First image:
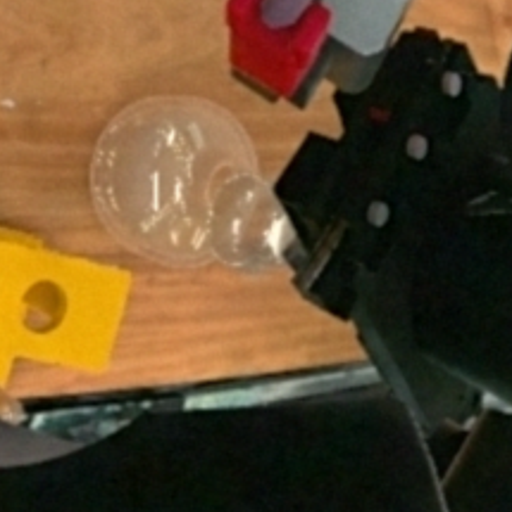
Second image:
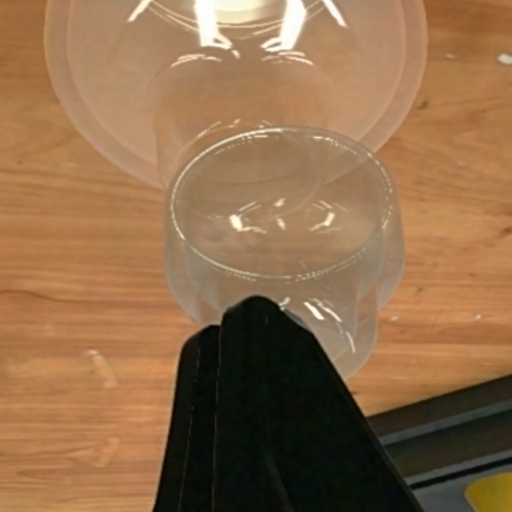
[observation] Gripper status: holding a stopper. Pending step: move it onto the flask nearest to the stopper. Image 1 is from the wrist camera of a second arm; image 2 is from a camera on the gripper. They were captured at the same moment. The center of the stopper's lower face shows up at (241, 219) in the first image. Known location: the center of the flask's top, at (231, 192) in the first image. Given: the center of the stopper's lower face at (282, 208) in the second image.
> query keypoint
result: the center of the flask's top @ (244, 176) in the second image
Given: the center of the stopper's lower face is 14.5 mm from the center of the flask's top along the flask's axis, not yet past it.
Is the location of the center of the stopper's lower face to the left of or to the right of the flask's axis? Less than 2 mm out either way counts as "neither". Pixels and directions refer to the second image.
Right
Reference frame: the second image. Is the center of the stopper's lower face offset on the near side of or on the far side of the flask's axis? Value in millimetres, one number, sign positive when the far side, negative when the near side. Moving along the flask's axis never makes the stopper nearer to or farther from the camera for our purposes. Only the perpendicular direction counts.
-8.2
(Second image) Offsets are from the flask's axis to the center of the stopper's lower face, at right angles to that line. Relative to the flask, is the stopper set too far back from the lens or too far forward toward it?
Too far forward toward the lens, 8.2 mm.
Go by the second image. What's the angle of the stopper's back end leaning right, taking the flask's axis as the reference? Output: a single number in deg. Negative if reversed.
0
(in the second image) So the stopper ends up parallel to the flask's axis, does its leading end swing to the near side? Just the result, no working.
Yes
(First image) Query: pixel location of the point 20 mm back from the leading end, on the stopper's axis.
(271, 231)
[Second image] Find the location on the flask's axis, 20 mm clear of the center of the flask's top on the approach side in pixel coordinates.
(247, 265)
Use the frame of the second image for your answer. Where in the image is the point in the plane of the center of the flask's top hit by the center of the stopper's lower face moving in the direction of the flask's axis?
(278, 143)
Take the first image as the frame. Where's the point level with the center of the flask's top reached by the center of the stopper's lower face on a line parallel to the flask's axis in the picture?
(220, 214)
